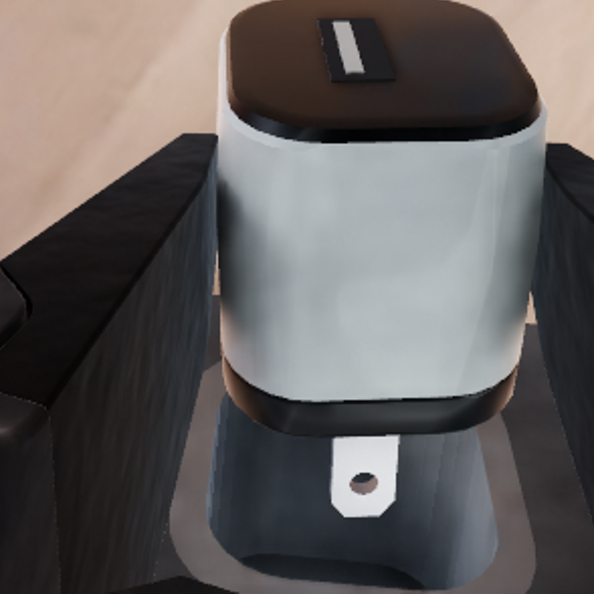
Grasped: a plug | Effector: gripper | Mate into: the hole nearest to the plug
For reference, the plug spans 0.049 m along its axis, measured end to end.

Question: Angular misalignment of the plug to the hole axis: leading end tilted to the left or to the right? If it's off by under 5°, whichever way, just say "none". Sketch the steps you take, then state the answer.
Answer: Leading end at x=353, y=461
30 mm back along its center line: x=366, y=224
If it were straight, that would be at x=385, y=214
The difference has a component of 17.7 px to the left
At about 10.12 px/mm, that's 17.7 / 10.12 = 1.7 mm
Its rear end leans asin(1.7 / 30) = 3° that way, so its leading end points to the right
Answer: none
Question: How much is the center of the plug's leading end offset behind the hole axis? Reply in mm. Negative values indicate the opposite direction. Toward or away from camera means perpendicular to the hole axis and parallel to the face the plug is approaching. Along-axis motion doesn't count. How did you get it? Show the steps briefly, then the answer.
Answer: Leading end at x=353, y=461, hole at x=349, y=467
Gap along the axis ≈ 7.1 mm
Pushed straight in, it lands at x=346, y=515
Its miss has a component of 48.1 px toward the viewer
Scale that way ≈ 6.53 px/mm
Offset = 48.1 / 6.53 = 7.4 mm
Answer: -7.4
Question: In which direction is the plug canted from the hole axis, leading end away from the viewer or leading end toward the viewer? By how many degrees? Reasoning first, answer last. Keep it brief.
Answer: Leading end at x=353, y=461
30 mm back along its center line: x=366, y=224
If it were straight, that would be at x=385, y=214
The difference has a component of 12.0 px toward the viewer
At about 5.04 px/mm, that's 12.0 / 5.04 = 2.4 mm
Its rear end leans asin(2.4 / 30) = 5° that way, so its leading end points away from the viewer
Answer: 5° away
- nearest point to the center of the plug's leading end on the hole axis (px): x=356, y=415
